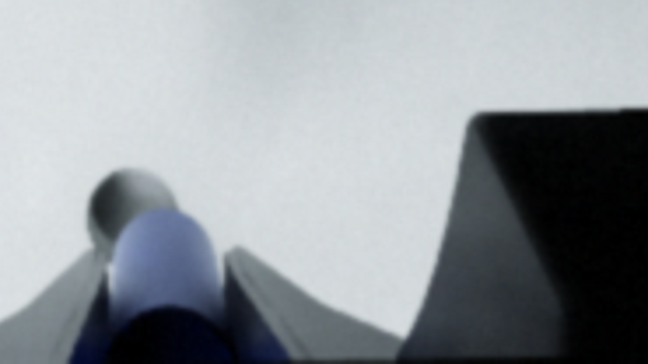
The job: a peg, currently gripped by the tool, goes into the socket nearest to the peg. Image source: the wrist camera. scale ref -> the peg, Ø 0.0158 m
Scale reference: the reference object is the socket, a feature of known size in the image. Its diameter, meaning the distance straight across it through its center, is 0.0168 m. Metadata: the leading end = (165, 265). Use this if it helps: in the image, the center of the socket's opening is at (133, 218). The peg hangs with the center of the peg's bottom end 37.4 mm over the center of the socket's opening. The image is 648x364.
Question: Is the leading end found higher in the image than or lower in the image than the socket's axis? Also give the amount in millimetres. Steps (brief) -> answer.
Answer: Leading end at (165, 265), socket at (133, 218)
Gap along the axis ≈ 37.4 mm
Pushed straight in, it lands at (161, 203)
Its miss has a component of 15.8 px toward the top of the picture
Scale that way ≈ 6.0 px/mm
Offset = 15.8 / 6.0 = 2.6 mm
Answer: Higher, 2.6 mm
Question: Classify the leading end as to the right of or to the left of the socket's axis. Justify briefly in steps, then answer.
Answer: Leading end at (165, 265), socket at (133, 218)
Gap along the axis ≈ 37.4 mm
Pushed straight in, it lands at (161, 203)
Its miss has a component of 27.7 px to the right
Scale that way ≈ 5.43 px/mm
Offset = 27.7 / 5.43 = 5.1 mm
Answer: Right
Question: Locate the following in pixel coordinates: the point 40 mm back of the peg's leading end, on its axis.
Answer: (170, 359)
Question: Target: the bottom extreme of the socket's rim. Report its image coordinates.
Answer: (134, 271)
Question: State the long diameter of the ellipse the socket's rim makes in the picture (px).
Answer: 103 px
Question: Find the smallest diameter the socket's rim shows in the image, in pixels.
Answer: 91 px
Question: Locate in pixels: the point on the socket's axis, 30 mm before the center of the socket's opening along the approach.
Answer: (132, 268)
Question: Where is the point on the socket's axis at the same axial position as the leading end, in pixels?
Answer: (132, 283)
